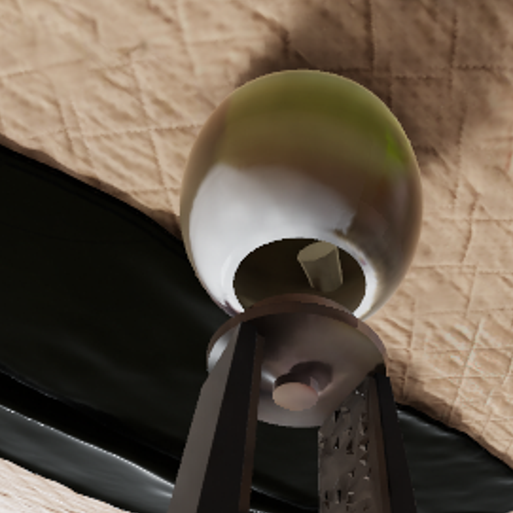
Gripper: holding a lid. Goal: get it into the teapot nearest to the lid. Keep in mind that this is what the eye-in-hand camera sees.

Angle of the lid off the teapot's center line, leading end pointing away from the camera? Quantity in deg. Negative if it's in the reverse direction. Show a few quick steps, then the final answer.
Leading end at [298, 344]
10 mm back along its center line: [296, 373]
If it were straight, that would be at [297, 375]
The difference has a component of 1.9 px towards the camera
At about 2.29 px/mm, that's 1.9 / 2.29 = 0.8 mm
Its back end leans asin(0.8 / 10) = 5° that way, so its leading end points away from the camera
=> 5
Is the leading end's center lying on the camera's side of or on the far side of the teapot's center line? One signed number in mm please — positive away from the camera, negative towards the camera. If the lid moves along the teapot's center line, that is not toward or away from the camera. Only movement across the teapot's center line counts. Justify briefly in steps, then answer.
Leading end at [298, 344], teapot at [299, 288]
Gap along the axis ≈ 22.8 mm
Pushed straight in, it lands at [300, 282]
Its miss has a component of 6.4 px towards the camera
Scale that way ≈ 2.4 px/mm
Offset = 6.4 / 2.4 = 2.7 mm
=> -2.7
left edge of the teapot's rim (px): [232, 286]
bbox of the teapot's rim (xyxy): [233, 237, 366, 331]
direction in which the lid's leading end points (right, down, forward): [0.07, -0.62, 0.78]
